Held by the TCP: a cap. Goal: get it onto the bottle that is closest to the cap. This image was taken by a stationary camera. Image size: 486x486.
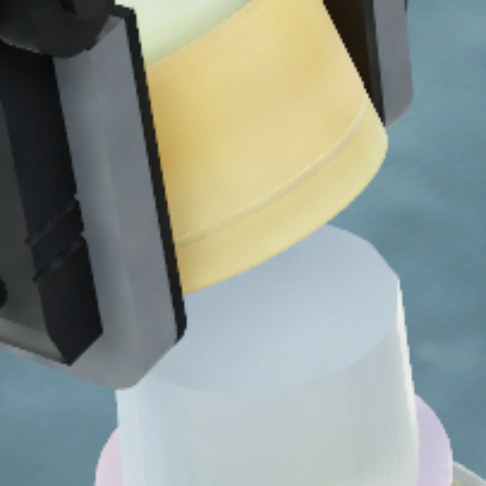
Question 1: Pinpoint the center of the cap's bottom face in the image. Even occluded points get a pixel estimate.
(228, 211)
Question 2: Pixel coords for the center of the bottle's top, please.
(255, 302)
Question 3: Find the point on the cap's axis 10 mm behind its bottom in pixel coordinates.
(181, 119)
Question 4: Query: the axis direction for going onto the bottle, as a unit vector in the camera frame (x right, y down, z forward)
[0.15, 0.83, 0.53]
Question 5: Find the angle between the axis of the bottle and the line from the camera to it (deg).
54
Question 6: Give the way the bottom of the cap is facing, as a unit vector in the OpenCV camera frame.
[0.45, 0.85, 0.27]
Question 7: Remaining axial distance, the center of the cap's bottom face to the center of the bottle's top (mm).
9.4 mm
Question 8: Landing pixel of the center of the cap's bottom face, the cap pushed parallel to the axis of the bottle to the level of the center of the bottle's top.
(239, 294)
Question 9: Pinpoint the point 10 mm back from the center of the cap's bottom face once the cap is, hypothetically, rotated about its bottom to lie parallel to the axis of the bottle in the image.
(216, 121)
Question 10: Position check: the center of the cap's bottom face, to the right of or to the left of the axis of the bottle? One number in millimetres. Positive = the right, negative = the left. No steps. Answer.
-1.4
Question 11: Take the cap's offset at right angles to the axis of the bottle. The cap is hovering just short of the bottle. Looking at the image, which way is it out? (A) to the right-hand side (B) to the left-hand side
B
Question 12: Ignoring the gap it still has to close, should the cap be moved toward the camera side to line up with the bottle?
Yes
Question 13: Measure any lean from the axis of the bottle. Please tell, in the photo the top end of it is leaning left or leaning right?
left
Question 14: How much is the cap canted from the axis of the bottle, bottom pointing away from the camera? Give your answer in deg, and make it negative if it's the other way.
-14
